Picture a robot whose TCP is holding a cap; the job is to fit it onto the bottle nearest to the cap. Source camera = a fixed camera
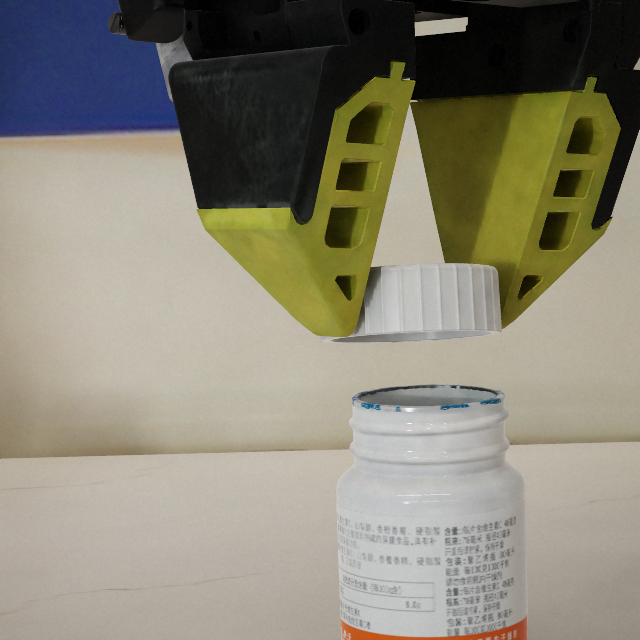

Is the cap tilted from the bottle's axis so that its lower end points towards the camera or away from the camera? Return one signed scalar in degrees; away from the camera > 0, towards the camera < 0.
-10
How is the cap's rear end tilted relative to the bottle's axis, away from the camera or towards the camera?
Away
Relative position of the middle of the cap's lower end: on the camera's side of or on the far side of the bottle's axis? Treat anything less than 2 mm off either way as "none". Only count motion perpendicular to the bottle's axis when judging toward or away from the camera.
Far side
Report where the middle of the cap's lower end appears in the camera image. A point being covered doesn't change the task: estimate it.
(411, 337)
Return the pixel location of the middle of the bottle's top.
(428, 394)
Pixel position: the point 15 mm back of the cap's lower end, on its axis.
(408, 272)
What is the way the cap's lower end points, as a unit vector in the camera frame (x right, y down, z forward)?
[0.05, 1.00, -0.06]
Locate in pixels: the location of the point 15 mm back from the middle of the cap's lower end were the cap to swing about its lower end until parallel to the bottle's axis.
(409, 272)
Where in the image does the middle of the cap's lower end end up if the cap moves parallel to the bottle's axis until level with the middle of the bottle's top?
(412, 392)
